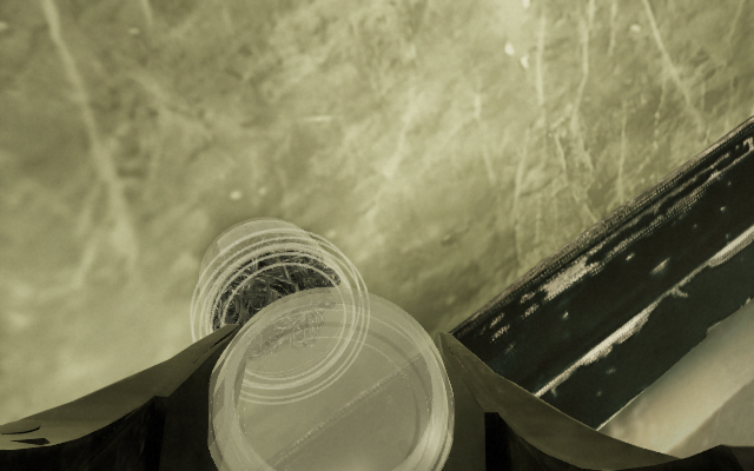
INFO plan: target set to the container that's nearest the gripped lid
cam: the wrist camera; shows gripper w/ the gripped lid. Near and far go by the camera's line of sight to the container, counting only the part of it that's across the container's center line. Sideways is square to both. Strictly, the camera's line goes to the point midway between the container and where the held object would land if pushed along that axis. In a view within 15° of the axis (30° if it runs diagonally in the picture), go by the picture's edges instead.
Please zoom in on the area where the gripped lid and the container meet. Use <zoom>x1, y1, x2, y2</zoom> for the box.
<zoom>140, 131, 480, 471</zoom>
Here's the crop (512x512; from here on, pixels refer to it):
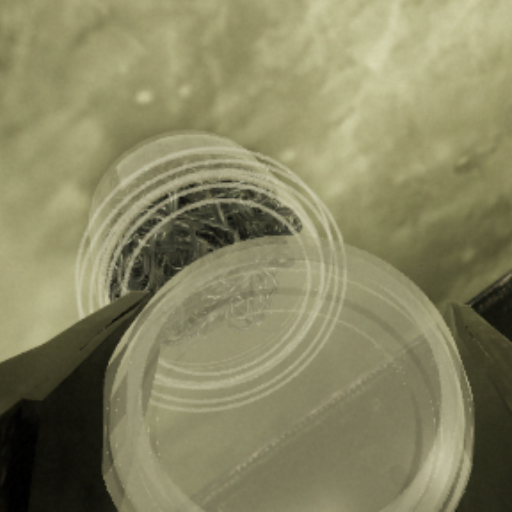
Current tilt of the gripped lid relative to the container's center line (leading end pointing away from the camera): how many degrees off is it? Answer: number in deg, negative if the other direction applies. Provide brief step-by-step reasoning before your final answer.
Leading end at (292, 401)
10 mm back along its center line: (286, 432)
If it were straight, that would be at (309, 434)
The difference has a component of 10.8 px toward the camera
At about 5.27 px/mm, that's 10.8 / 5.27 = 2.0 mm
Its tail end leans asin(2.0 / 10) = 12° that way, so its leading end points away from the camera
Answer: 12
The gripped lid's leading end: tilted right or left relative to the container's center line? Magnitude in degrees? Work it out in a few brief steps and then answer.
Leading end at (292, 401)
10 mm back along its center line: (286, 432)
If it were straight, that would be at (309, 434)
The difference has a component of 19.5 px left
At about 6.58 px/mm, that's 19.5 / 6.58 = 3.0 mm
Its tail end leans asin(3.0 / 10) = 17° that way, so its leading end points right
Answer: 17° right
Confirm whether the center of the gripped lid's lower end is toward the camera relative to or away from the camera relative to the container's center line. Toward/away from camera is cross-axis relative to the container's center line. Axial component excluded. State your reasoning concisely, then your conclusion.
Leading end at (292, 401), container at (221, 290)
Gap along the axis ≈ 42.7 mm
Pushed straight on, it lands at (238, 302)
Its miss has a component of 18.5 px away from the camera
Scale that way ≈ 4.07 px/mm
Offset = 18.5 / 4.07 = 4.5 mm
Answer: away
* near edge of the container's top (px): (172, 196)
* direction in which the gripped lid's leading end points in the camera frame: [-0.01, -0.16, 0.99]
